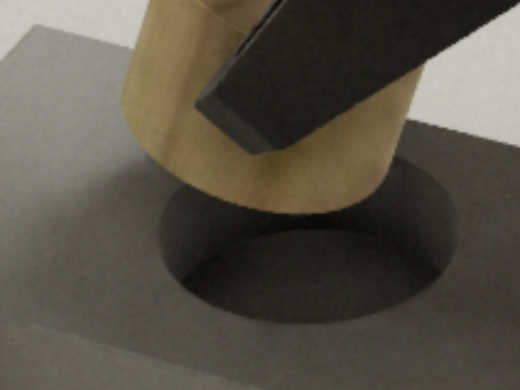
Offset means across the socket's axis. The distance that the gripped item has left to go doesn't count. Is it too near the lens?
No

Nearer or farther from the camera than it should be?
farther

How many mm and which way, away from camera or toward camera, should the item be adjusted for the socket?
3.6 mm toward the camera.

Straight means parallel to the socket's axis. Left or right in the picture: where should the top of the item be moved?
Left

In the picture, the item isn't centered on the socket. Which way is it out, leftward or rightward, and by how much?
Leftward, 5.5 mm

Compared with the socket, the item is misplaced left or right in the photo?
Left
